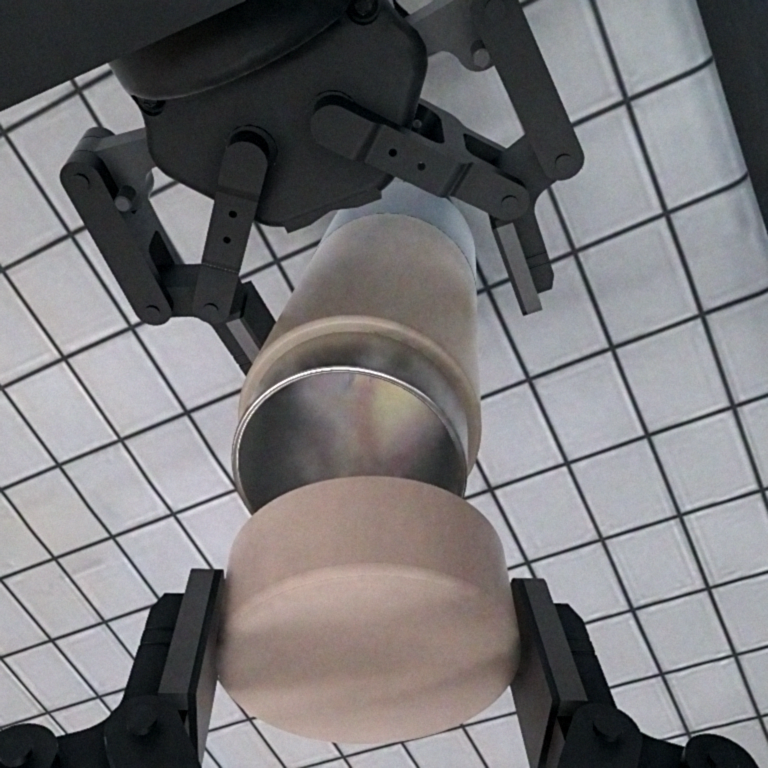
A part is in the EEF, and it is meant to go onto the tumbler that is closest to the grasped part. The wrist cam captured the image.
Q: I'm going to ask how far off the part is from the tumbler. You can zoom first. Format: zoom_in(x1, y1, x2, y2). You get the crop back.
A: zoom_in(170, 210, 640, 680)
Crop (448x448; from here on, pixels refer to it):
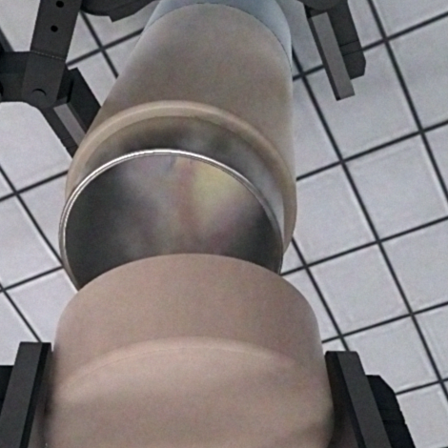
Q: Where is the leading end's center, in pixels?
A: (188, 344)
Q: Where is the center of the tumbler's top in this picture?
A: (169, 251)
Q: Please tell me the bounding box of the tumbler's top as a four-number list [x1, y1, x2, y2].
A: [57, 148, 283, 341]
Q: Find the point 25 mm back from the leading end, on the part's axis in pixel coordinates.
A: (189, 436)
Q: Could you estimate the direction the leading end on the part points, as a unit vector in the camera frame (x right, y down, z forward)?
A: [-0.03, -0.63, 0.78]
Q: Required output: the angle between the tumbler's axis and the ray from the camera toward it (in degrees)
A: 34°
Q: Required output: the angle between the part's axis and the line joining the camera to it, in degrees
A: 52°
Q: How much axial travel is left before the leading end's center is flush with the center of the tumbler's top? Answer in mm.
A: 13 mm
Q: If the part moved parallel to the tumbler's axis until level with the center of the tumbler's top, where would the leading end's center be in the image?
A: (193, 310)
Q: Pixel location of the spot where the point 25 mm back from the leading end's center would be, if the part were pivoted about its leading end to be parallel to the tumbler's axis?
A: (175, 420)
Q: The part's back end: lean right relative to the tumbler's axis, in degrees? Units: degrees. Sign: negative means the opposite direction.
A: 9
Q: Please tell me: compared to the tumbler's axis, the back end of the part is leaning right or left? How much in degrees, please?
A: right, 9°
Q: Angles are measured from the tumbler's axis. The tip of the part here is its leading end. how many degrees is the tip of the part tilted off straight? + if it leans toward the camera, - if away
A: +11°
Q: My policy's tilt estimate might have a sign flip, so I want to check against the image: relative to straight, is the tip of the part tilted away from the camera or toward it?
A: The tip is tilted toward the camera.
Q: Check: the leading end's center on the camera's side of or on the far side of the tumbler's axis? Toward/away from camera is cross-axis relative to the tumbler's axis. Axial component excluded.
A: far side
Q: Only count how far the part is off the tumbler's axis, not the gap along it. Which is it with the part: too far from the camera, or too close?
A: Too far from the camera, 17 mm.
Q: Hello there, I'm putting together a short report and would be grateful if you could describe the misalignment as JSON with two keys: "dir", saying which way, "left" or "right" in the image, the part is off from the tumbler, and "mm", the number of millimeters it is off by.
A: {"dir": "right", "mm": 9}
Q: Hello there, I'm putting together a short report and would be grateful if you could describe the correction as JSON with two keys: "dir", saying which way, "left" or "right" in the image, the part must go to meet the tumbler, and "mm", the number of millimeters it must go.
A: {"dir": "left", "mm": 9}
